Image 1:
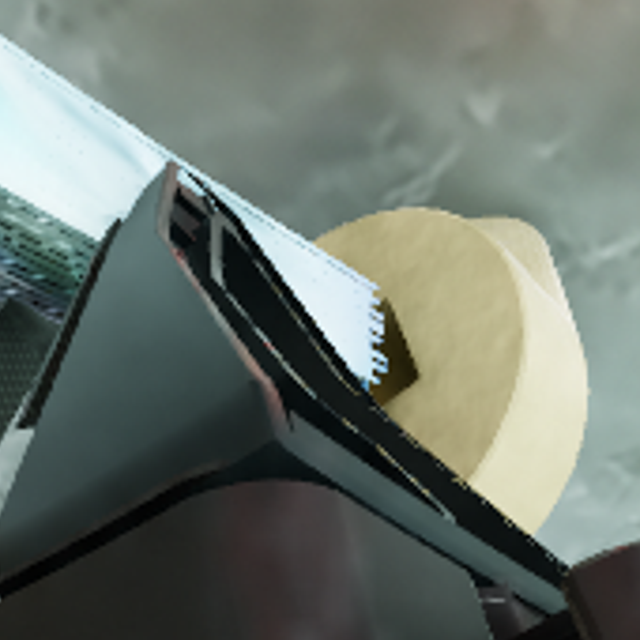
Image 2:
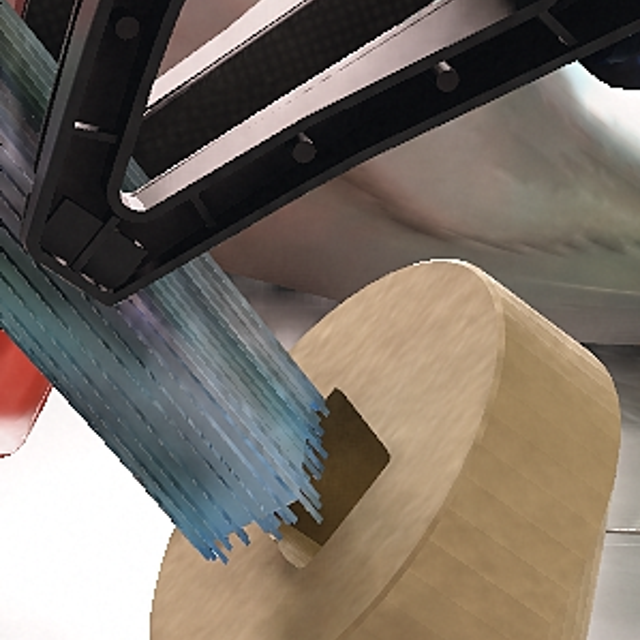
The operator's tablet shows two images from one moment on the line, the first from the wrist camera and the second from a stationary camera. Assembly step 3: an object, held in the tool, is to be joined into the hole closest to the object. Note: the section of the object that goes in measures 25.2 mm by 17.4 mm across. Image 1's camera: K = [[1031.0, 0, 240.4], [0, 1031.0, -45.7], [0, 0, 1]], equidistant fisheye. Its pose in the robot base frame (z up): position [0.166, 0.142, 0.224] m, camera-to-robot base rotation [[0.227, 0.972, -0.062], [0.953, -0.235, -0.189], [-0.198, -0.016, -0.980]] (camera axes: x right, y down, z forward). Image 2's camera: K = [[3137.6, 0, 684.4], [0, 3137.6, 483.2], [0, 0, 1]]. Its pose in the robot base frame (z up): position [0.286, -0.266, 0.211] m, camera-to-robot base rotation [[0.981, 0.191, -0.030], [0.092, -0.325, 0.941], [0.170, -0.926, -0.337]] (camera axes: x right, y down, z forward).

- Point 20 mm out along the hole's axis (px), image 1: (259, 326)
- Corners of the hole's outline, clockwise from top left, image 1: (261, 386), (386, 295), (423, 377), (285, 471)
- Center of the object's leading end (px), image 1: (317, 354)
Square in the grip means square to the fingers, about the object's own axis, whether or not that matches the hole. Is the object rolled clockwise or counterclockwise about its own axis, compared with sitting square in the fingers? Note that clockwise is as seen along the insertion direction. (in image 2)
Clockwise
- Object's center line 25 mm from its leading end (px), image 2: (160, 354)
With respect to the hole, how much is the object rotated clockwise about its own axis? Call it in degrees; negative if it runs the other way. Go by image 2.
23
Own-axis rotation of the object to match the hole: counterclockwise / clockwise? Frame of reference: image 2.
Counterclockwise
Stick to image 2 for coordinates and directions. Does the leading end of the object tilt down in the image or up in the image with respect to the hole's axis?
Down
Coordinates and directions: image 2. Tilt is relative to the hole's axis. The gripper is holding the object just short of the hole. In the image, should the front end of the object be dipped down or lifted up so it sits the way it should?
up
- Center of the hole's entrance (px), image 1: (337, 382)
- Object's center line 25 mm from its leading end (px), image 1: (227, 309)
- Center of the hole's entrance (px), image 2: (317, 478)
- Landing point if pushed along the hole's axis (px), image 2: (295, 507)
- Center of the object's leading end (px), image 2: (275, 493)
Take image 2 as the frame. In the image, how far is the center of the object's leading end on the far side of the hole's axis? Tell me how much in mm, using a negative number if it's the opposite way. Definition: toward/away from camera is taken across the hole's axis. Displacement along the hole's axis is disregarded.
1
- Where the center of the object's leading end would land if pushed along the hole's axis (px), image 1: (329, 363)
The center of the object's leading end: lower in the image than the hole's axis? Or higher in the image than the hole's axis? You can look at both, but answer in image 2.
Lower
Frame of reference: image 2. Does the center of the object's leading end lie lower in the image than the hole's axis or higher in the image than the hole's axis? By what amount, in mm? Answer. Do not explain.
5 mm lower
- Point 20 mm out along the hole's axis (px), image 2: (198, 396)
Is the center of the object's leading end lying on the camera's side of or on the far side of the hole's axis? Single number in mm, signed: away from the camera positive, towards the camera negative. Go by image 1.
4
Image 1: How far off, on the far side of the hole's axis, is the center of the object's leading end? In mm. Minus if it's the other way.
4
